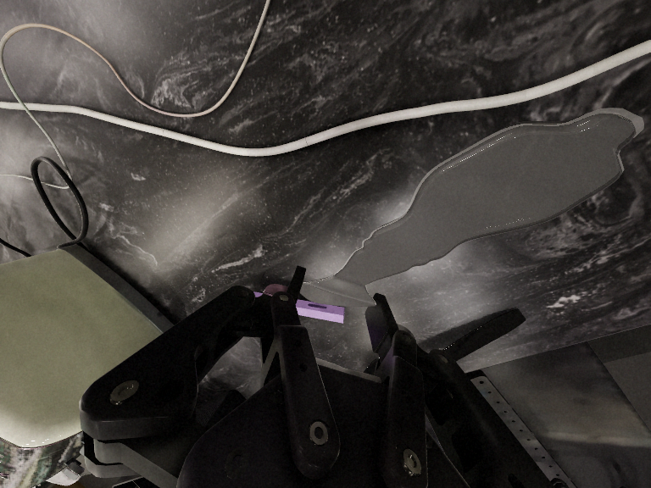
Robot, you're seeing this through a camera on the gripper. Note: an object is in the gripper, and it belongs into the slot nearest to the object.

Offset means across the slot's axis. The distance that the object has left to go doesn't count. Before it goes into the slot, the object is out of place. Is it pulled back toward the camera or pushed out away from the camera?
Pushed out
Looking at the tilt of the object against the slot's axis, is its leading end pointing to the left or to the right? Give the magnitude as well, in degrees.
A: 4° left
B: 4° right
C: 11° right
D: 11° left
D
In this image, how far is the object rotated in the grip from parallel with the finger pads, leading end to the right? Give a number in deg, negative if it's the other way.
-1
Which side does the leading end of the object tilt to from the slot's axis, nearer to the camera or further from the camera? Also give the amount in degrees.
further, 19°
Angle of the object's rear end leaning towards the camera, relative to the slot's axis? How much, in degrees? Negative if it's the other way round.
+19
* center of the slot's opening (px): [317, 306]
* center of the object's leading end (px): [314, 302]
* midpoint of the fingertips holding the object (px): [336, 289]
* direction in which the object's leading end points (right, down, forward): [-0.22, 0.38, 0.90]
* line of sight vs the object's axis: 12°
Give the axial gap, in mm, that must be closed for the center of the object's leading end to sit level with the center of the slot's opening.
Can't tell exactly from this far: roughly 0 to 21 mm. A closer look would help.
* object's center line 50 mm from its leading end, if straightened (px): [309, 283]
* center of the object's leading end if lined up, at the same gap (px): [317, 305]
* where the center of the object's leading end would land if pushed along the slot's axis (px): [314, 303]
